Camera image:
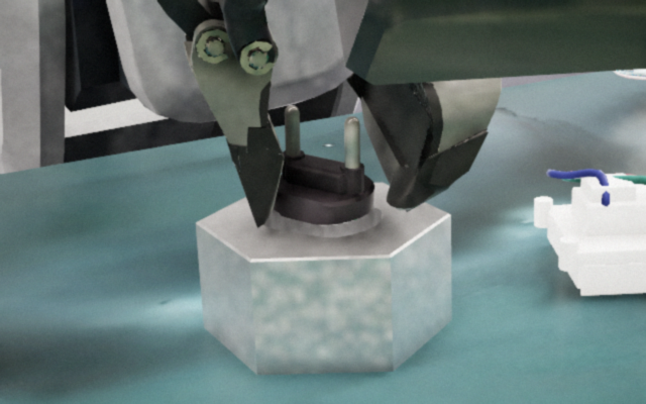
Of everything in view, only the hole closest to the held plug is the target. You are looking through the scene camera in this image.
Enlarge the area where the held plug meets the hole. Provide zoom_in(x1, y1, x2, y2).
zoom_in(150, 60, 410, 320)
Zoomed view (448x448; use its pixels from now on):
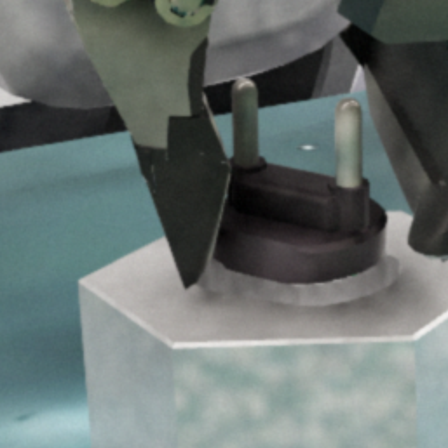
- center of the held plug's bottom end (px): [297, 252]
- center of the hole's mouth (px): [297, 271]
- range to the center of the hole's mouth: 32.3 cm
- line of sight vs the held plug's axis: 66.2 deg
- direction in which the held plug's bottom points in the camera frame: [0.01, 0.92, 0.40]
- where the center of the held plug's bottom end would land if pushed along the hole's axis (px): [298, 271]
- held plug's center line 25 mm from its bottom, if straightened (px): [291, 102]
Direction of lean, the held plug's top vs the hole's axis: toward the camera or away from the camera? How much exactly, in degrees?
toward, 5.1 deg
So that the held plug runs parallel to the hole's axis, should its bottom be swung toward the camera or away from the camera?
toward
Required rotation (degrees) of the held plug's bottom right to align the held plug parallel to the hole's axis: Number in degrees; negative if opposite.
+1.5
